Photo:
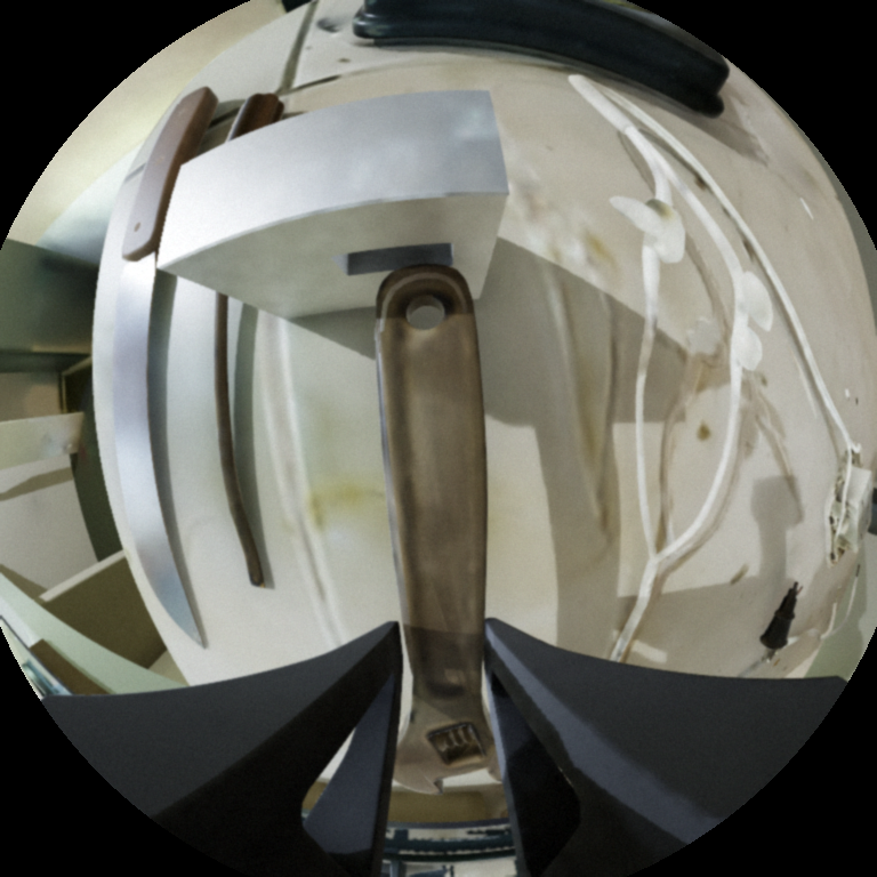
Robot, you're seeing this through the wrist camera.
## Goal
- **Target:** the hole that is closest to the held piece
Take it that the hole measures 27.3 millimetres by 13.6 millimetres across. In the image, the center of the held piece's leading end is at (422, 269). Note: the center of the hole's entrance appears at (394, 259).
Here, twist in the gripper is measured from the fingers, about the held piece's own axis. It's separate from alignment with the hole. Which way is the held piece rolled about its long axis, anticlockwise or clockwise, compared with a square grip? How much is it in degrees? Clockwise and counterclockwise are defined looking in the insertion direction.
Anticlockwise, 1 degree
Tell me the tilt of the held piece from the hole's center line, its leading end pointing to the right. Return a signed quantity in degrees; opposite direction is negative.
0
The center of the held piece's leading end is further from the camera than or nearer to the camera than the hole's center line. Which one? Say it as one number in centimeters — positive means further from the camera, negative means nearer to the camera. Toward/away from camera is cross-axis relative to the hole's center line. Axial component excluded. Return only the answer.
0.23
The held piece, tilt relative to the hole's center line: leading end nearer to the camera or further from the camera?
Further
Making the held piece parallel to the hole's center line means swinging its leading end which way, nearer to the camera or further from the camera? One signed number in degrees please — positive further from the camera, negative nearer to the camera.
-6
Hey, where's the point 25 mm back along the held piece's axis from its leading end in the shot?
(427, 369)
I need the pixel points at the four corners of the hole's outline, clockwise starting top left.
(329, 256), (453, 242), (453, 266), (347, 276)
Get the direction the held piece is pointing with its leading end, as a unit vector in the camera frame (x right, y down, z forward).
[-0.05, -1.00, -0.02]
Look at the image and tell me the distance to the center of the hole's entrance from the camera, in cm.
8.1 cm
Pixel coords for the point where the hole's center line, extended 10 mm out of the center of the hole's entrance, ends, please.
(395, 298)
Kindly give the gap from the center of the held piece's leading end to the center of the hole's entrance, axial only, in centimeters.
0.22 cm
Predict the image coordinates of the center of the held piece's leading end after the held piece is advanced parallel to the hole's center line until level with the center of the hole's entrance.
(422, 261)
